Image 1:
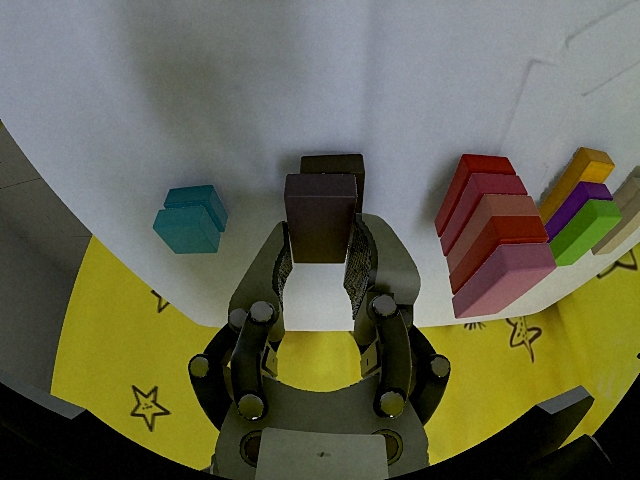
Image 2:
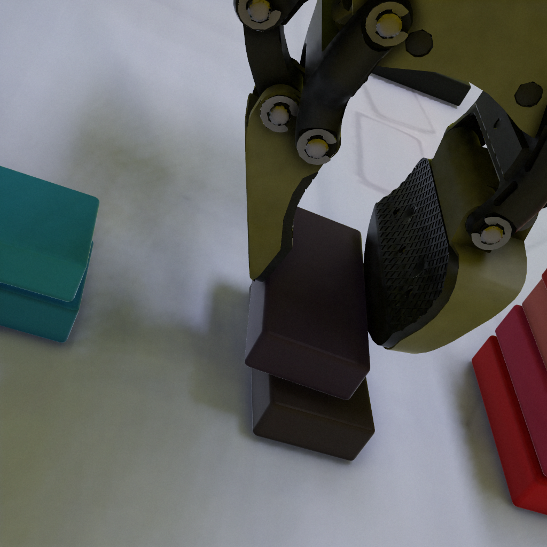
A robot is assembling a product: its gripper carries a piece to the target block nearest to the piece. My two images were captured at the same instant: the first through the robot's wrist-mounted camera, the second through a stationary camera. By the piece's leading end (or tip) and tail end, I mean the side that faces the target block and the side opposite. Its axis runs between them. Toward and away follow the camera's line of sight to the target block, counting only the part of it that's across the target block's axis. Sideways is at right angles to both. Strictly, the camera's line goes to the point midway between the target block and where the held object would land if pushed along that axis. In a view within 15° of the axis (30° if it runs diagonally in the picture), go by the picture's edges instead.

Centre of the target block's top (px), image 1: (334, 213)
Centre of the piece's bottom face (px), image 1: (319, 214)
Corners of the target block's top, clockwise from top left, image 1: (298, 173), (366, 171), (359, 243), (310, 244)
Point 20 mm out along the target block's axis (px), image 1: (335, 247)
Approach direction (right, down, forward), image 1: [0.00, -0.85, 0.53]
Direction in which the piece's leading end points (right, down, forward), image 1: [0.00, -0.86, 0.51]
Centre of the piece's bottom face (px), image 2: (298, 308)
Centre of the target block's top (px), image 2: (316, 337)
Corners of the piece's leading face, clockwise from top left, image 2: (255, 227), (343, 261), (348, 403), (242, 367)
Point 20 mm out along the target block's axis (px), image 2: (349, 285)
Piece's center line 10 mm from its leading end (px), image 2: (313, 282)
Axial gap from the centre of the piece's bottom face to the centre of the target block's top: 0.41 cm
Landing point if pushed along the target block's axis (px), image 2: (292, 318)
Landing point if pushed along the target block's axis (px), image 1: (319, 208)
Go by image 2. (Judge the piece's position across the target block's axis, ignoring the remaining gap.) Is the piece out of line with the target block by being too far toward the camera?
No
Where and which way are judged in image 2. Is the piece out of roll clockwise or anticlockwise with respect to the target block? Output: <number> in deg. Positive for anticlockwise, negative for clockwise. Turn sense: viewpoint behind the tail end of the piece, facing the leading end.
-4
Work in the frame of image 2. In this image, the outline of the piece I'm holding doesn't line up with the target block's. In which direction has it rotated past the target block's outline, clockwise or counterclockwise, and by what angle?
Clockwise, 4°.
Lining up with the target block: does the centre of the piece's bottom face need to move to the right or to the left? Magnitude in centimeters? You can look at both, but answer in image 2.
0.85 cm right
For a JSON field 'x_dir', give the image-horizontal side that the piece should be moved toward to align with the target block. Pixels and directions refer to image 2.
right
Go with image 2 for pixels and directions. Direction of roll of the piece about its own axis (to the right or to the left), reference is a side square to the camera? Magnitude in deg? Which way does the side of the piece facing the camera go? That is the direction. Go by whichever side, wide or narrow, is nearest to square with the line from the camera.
19° right
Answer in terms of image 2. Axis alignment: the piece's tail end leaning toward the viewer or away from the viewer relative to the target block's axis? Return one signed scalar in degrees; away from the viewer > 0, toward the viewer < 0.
-1
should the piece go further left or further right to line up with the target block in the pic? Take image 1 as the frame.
further right
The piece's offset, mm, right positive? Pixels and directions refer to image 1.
-7.2 mm
